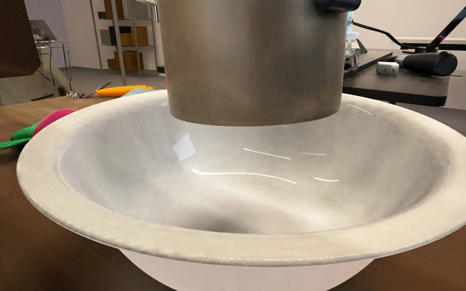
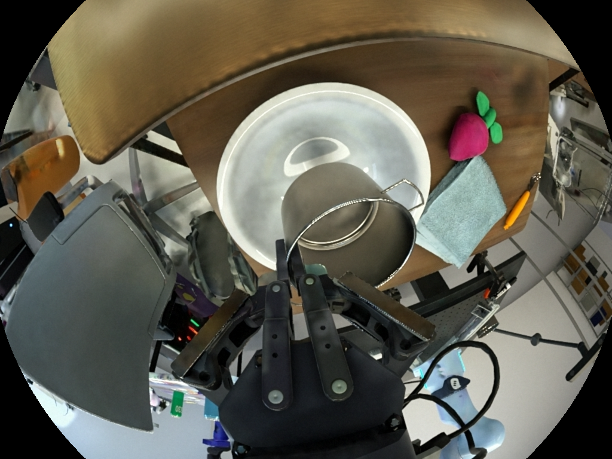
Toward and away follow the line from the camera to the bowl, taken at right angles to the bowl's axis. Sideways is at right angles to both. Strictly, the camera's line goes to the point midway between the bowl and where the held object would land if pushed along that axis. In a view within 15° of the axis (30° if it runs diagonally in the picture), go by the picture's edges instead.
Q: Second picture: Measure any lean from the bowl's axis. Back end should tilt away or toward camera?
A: toward

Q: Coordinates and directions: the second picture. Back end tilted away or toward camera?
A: away

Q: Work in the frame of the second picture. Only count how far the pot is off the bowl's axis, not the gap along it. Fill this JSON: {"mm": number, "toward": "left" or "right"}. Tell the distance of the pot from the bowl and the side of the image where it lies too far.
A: {"mm": 2.9, "toward": "left"}

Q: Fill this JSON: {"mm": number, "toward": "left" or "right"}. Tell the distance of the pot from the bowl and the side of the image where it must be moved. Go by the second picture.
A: {"mm": 2.9, "toward": "right"}

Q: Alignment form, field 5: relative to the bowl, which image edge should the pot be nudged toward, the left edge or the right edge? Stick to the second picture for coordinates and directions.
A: Right edge

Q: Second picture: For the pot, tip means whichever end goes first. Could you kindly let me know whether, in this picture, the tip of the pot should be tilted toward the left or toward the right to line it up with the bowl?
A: The tip should be tilted toward the right.

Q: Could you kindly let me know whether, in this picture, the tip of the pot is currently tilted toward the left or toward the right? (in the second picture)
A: The tip is tilted toward the left.

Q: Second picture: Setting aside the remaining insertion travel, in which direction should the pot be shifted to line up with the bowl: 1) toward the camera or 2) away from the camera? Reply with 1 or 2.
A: 1

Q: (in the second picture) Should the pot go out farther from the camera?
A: No

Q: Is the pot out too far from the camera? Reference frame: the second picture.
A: Yes
